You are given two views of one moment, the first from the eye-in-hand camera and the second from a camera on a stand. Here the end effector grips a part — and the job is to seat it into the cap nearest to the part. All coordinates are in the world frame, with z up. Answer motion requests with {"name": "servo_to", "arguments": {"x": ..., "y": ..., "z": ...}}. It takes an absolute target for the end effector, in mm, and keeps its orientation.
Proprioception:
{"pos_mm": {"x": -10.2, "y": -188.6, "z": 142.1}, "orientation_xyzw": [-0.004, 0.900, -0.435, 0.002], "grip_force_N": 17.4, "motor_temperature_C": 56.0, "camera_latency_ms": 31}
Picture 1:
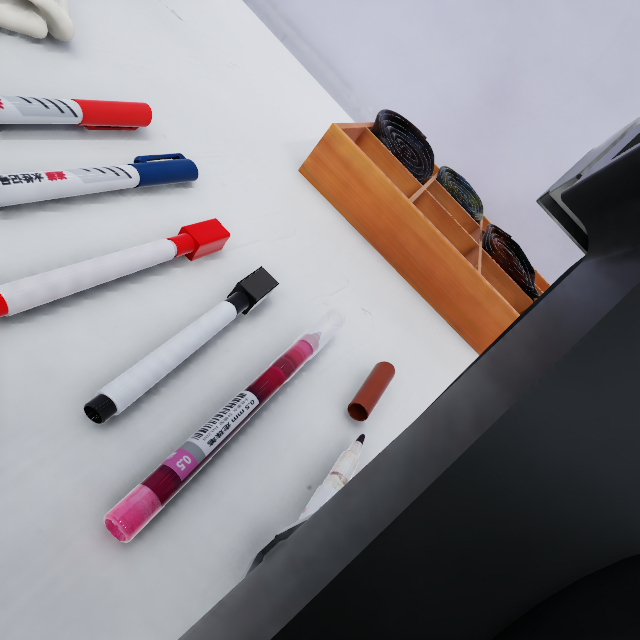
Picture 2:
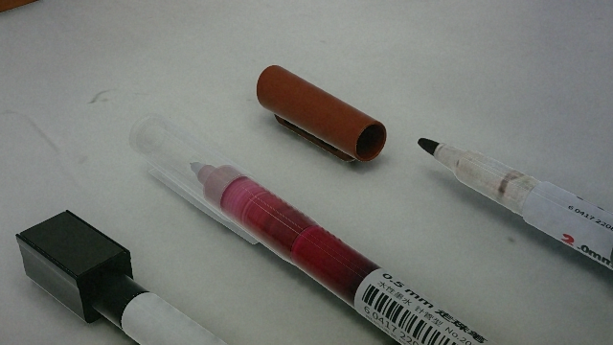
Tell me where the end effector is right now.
{"x": -10.2, "y": -188.6, "z": 142.1}
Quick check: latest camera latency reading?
31 ms
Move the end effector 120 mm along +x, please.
{"name": "servo_to", "arguments": {"x": 109.8, "y": -188.6, "z": 142.1}}
